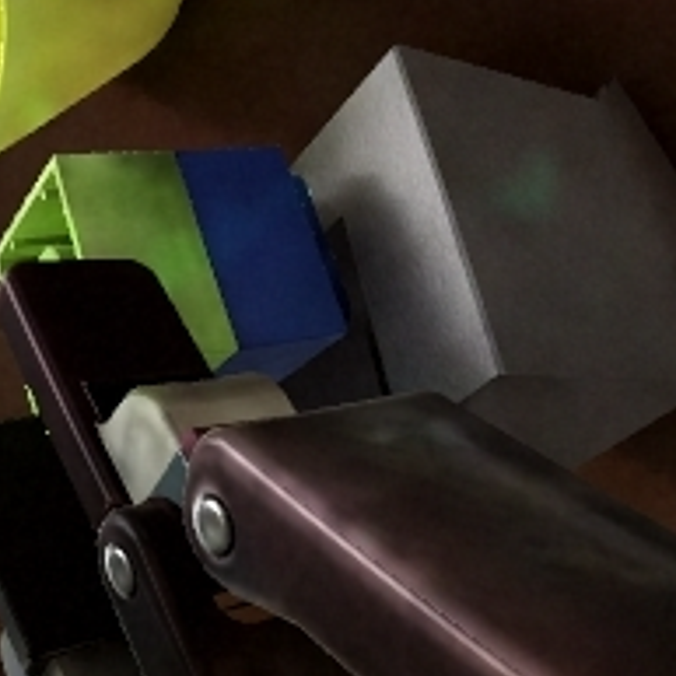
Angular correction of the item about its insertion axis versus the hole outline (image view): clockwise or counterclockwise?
counterclockwise

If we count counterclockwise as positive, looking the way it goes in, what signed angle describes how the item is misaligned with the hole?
-5°

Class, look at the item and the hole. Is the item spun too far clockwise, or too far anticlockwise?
clockwise

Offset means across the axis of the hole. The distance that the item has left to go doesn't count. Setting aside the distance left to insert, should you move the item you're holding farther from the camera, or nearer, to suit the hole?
Nearer

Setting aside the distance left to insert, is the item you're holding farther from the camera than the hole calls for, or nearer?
Farther

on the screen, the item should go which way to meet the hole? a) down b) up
a

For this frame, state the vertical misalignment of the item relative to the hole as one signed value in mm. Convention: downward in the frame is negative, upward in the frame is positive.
+11.9 mm

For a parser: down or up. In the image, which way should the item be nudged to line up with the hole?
down

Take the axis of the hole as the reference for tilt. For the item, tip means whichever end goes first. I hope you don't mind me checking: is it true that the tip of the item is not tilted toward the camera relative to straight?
Yes

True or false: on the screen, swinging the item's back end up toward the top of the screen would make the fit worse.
False

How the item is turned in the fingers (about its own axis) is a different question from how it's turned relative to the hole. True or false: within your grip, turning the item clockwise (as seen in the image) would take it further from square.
True

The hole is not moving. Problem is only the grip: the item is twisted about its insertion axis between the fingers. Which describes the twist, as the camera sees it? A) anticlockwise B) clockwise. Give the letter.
B
